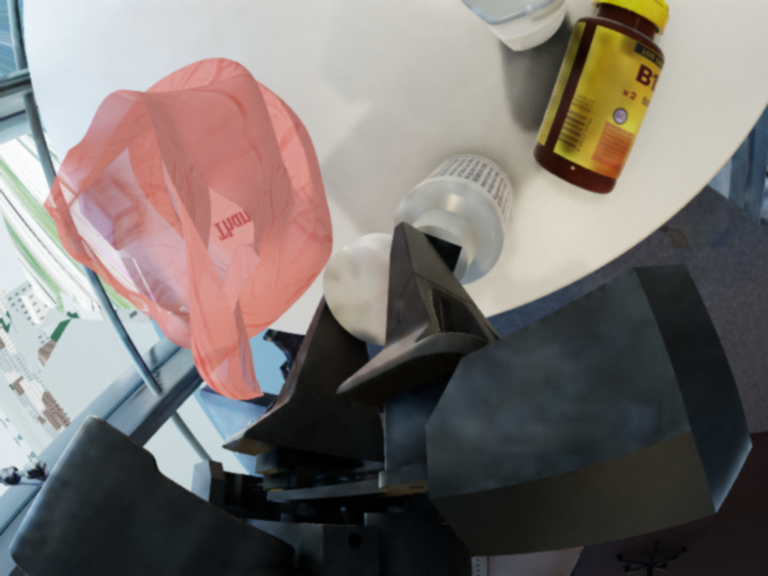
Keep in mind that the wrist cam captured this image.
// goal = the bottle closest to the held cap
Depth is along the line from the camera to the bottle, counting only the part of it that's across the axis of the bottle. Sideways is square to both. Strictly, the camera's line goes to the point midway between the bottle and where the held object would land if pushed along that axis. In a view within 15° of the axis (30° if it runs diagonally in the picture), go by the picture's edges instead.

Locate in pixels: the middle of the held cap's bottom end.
[386, 282]
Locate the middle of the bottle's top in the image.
[432, 258]
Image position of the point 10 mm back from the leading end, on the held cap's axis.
[373, 293]
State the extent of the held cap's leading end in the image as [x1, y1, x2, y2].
[342, 233, 434, 326]
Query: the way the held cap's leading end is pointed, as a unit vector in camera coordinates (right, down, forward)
[0.45, -0.42, 0.78]
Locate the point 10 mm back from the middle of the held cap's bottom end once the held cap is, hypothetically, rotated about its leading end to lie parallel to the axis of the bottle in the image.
[376, 295]
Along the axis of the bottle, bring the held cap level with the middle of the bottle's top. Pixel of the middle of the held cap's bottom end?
[409, 251]
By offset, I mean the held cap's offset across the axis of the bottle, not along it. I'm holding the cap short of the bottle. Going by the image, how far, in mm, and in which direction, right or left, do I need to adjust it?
10.3 mm, right
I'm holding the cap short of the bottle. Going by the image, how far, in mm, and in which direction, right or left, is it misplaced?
10.3 mm, left
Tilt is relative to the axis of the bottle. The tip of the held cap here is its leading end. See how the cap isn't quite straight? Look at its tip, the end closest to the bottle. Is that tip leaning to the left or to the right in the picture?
Right
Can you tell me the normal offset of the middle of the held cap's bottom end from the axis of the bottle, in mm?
11.0 mm
